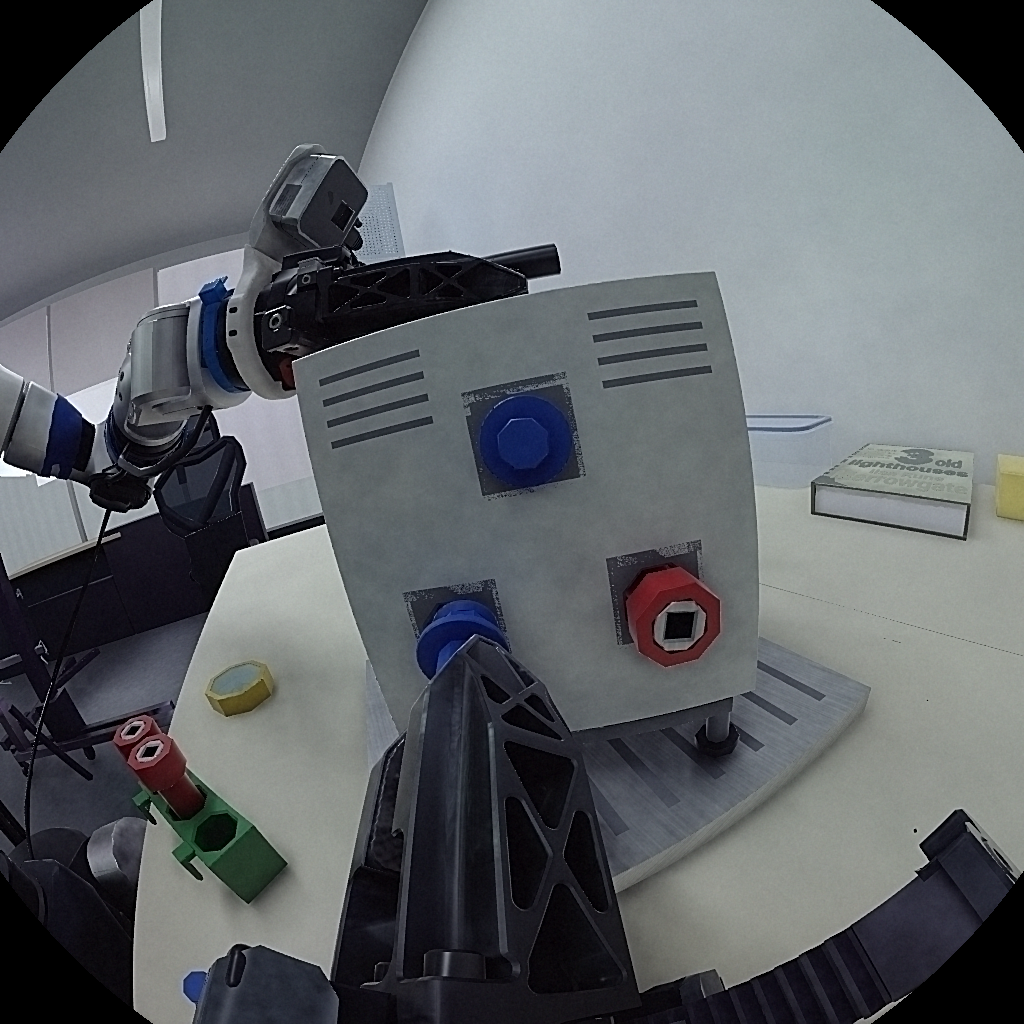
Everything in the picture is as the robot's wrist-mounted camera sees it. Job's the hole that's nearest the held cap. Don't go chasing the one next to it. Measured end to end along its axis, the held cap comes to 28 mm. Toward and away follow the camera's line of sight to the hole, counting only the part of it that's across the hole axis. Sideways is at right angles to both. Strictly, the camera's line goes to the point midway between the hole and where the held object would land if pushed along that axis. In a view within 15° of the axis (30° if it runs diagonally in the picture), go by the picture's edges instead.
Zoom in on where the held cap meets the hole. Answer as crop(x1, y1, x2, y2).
crop(420, 540, 560, 680)
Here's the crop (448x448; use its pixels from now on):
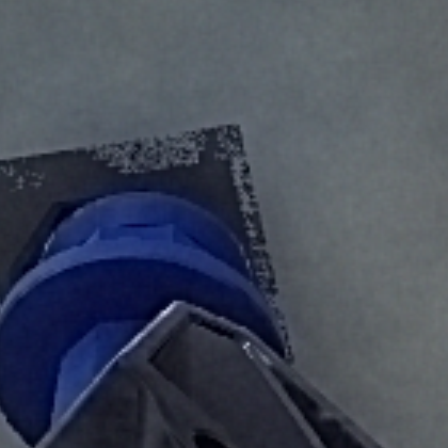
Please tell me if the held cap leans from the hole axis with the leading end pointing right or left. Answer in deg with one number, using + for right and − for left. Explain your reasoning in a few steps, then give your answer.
Leading end at [146, 271]
10 mm back along its center line: [140, 338]
If it were straight, that would be at [125, 326]
The difference has a component of 18.0 px right
At about 12.64 px/mm, that's 18.0 / 12.64 = 1.4 mm
Its back end leans asin(1.4 / 10) = 8° that way, so its leading end points left
Final answer: -8
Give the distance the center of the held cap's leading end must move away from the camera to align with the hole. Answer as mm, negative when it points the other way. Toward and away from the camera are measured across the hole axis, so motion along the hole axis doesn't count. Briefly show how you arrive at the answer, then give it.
Leading end at [146, 271], hole at [129, 297]
Gap along the axis ≈ 3.6 mm
Pushed straight in, it lands at [152, 253]
Its miss has a component of 50.0 px towards the camera
Scale that way ≈ 9.78 px/mm
Offset = 50.0 / 9.78 = 5.1 mm
Final answer: 5.1
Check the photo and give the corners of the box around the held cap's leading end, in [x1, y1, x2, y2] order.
[47, 184, 246, 350]
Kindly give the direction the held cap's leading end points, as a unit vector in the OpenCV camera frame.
[-0.05, -0.31, 0.95]
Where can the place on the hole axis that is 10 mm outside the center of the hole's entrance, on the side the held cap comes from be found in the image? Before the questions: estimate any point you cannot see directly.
[108, 352]
